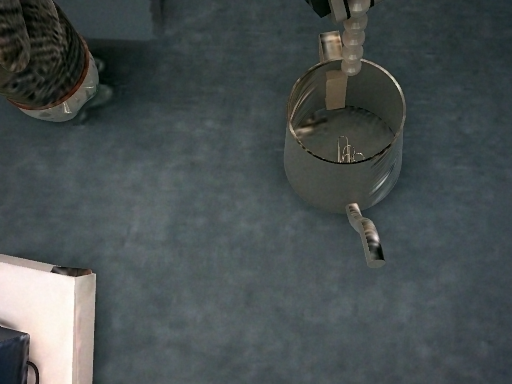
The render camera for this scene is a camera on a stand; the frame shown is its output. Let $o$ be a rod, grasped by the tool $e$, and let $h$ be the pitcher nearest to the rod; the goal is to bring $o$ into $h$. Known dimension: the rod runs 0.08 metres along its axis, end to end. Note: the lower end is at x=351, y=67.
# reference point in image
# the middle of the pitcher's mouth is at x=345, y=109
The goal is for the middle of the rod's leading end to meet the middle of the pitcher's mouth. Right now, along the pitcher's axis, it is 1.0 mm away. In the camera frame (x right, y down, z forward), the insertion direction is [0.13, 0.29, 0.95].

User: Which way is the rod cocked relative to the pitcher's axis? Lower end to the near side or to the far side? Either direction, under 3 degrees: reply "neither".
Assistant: far side
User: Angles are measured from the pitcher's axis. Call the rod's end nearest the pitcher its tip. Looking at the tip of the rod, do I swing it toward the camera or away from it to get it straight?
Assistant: Toward
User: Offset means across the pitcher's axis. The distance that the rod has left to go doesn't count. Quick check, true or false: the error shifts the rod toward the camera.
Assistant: False
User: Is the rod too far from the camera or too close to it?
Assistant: Too far from the camera, by 24.9 mm.
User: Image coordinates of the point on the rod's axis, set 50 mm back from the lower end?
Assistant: x=355, y=22
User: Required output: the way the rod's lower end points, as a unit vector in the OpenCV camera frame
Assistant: [0.14, 0.18, 0.97]
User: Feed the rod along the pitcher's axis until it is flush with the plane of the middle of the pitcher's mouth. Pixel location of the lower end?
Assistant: x=351, y=68
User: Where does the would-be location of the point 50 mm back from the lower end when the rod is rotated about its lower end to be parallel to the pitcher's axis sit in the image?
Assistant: x=355, y=11
